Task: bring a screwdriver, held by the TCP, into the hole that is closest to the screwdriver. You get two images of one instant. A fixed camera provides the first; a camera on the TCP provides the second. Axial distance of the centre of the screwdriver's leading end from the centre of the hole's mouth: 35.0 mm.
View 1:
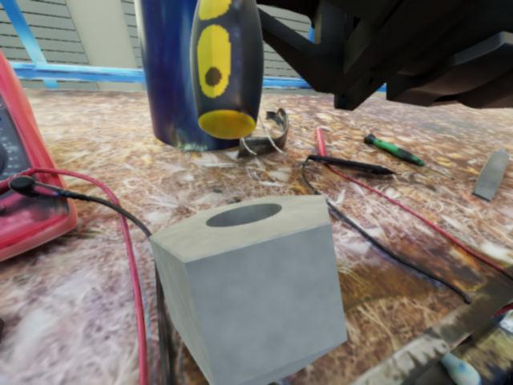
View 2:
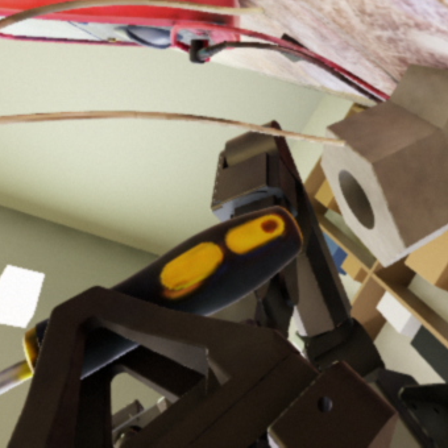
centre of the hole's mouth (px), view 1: [244, 213]
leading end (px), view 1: [227, 133]
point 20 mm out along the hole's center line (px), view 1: [235, 167]
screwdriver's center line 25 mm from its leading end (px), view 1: [228, 78]
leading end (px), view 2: [291, 227]
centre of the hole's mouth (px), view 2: [355, 199]
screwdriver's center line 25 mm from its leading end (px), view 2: [244, 252]
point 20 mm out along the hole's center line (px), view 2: [320, 217]
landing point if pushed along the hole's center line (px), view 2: [355, 194]
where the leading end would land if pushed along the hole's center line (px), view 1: [243, 211]
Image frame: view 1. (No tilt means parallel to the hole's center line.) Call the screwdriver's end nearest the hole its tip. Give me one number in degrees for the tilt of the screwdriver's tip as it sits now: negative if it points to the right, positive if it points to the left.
+11°
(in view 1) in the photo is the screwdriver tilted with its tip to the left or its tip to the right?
left
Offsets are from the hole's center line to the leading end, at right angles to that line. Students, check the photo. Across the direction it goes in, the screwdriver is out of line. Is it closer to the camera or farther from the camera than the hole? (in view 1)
Farther
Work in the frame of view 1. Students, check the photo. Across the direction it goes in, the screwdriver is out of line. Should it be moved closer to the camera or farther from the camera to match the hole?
Closer
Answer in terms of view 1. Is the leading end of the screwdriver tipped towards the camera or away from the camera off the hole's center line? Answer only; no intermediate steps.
towards
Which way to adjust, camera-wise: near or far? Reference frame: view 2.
Far.
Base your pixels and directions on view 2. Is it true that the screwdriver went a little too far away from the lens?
No
